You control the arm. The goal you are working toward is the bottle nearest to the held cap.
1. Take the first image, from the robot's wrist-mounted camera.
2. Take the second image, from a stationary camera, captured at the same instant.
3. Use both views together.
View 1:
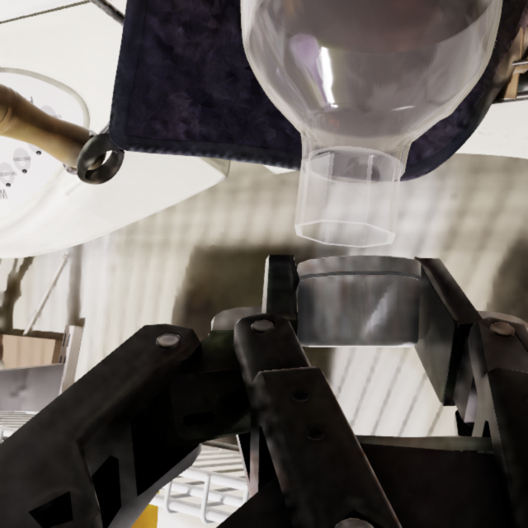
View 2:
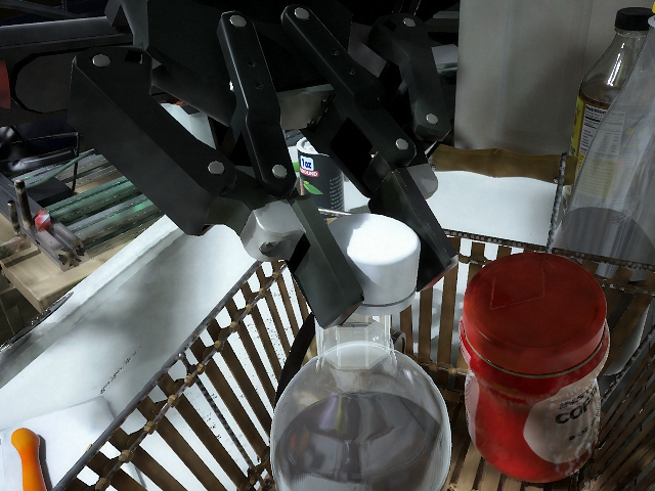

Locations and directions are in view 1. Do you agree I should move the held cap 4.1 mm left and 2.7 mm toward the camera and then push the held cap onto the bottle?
Not yet. Swing the held cap's tail end 7 deg left and 4 deg toward the camera, pivoting on its leading end. Then make that move, and guide it straight on.
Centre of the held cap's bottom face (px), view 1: (357, 264)
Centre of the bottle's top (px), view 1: (344, 234)
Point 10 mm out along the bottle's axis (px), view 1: (340, 273)
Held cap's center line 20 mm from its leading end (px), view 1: (359, 344)
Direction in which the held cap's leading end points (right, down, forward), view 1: [0.00, -0.99, 0.14]
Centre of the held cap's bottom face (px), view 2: (366, 287)
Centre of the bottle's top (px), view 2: (352, 306)
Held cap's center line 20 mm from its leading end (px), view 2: (373, 235)
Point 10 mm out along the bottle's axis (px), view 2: (351, 281)
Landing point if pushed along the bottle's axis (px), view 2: (367, 303)
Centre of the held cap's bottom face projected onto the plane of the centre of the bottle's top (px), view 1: (360, 239)
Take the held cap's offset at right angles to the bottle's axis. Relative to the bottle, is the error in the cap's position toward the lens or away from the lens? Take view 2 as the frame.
Away from the lens
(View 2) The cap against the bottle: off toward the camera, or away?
away
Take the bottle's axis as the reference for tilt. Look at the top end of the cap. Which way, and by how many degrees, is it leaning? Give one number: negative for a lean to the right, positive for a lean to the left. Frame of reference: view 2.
-7°
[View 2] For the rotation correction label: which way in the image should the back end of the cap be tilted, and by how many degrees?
Left, 7°
